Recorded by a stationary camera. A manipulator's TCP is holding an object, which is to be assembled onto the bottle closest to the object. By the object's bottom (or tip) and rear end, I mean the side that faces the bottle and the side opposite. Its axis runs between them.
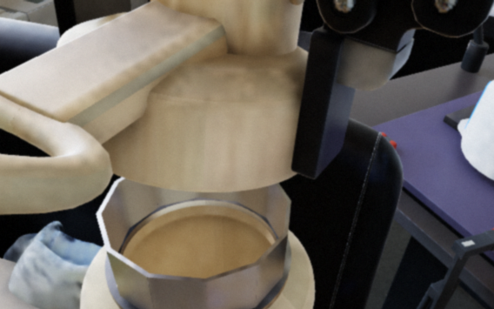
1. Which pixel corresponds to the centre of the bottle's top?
(199, 207)

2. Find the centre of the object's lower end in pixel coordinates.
(202, 130)

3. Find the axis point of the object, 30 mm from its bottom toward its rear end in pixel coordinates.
(206, 27)

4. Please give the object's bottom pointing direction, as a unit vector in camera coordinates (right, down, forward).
[-0.19, 0.81, 0.55]

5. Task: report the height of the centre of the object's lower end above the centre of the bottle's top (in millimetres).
28.7 mm

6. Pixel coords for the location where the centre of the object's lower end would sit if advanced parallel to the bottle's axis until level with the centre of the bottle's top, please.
(206, 199)

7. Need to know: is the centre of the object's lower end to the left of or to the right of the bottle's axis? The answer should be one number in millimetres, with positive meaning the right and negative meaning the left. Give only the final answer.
2.4

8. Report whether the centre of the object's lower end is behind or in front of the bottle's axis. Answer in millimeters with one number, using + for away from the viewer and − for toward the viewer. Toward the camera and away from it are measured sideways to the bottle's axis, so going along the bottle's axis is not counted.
3.7

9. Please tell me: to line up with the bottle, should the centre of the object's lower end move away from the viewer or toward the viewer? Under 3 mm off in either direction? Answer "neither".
Toward

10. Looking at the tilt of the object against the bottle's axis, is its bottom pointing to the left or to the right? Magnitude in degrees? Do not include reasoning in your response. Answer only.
Left, 5 deg

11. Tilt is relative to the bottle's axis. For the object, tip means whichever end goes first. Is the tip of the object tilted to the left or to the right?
The tip is tilted to the left.

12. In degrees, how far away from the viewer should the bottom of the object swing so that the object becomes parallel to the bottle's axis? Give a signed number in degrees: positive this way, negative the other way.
8

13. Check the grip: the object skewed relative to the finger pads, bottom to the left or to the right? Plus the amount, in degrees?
Right, 1 deg
